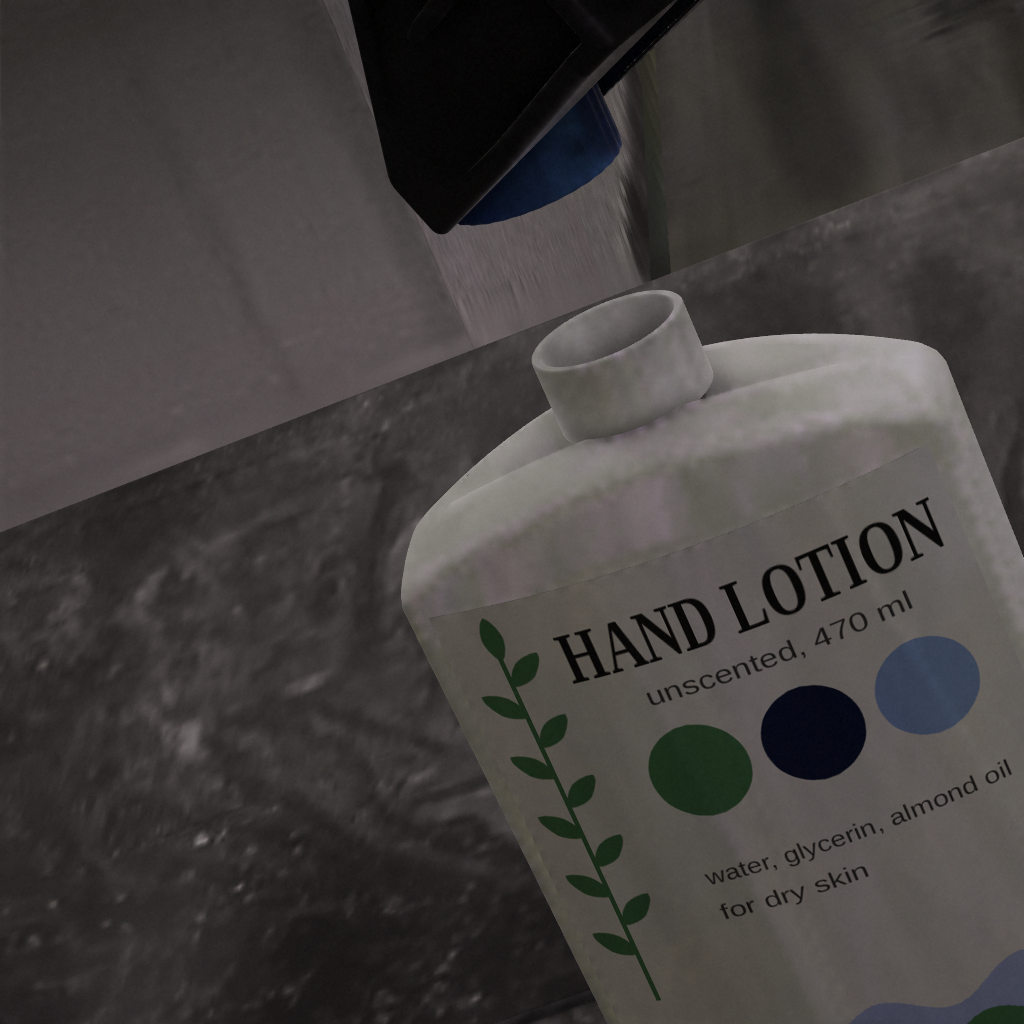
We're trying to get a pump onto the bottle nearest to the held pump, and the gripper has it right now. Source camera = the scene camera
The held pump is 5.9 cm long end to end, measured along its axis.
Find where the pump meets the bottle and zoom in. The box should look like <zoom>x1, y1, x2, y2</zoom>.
<zoom>390, 60, 810, 480</zoom>
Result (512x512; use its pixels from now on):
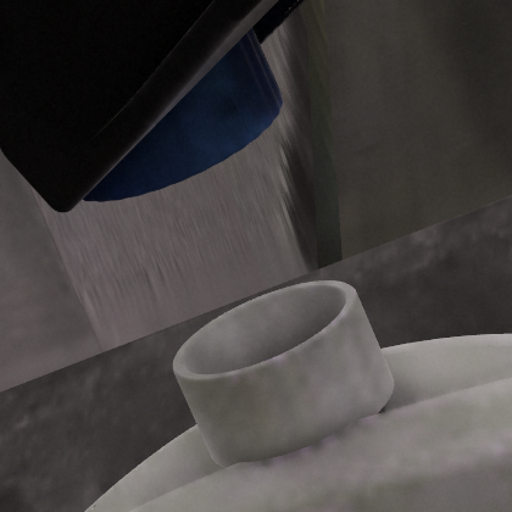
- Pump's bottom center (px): [177, 147]
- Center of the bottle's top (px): [263, 328]
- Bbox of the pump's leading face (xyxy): [69, 90, 285, 204]
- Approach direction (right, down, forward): [0.38, 0.85, 0.36]
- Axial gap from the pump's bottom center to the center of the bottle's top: 29.7 mm
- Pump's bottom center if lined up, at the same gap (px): [177, 130]
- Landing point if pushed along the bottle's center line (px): [263, 346]
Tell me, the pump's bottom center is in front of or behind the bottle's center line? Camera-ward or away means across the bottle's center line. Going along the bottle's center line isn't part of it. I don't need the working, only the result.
In front
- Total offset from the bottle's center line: 6.7 mm
